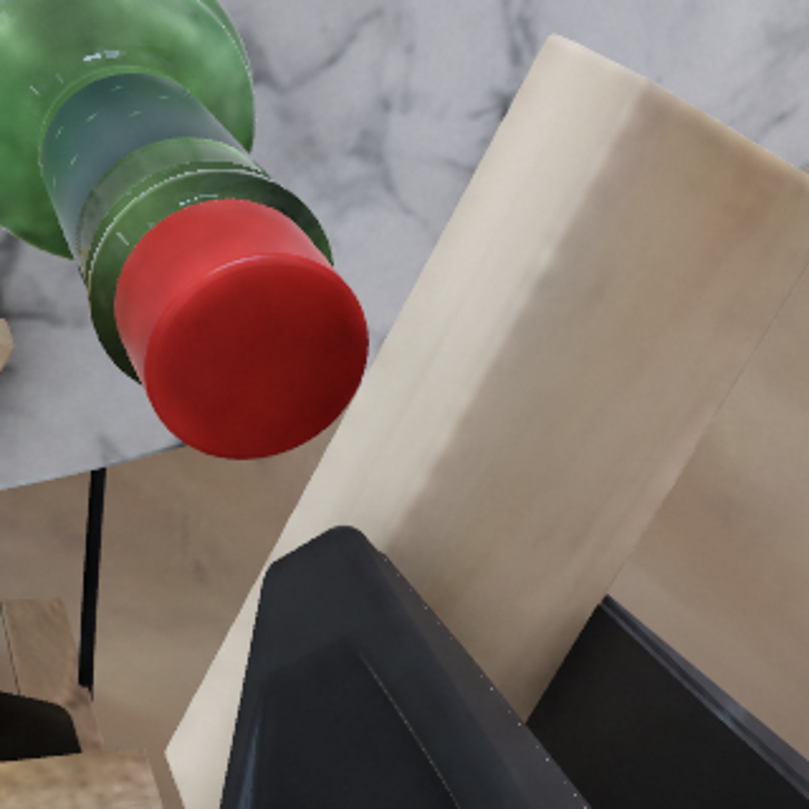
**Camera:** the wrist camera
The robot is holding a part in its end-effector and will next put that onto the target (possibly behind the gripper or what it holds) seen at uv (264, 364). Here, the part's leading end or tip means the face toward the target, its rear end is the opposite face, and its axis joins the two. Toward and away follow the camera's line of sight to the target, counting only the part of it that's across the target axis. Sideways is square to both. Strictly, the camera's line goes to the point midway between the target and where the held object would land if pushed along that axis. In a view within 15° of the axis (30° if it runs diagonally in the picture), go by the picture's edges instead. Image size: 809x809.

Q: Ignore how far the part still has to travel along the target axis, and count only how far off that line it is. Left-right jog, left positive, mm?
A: 9.4 mm
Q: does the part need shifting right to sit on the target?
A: no
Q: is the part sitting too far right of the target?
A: yes
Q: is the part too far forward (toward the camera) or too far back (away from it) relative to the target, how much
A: too far back, 9.6 mm
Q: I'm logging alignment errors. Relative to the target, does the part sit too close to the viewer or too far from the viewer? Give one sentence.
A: It sits too far from the viewer.
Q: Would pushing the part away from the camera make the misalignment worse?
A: Yes
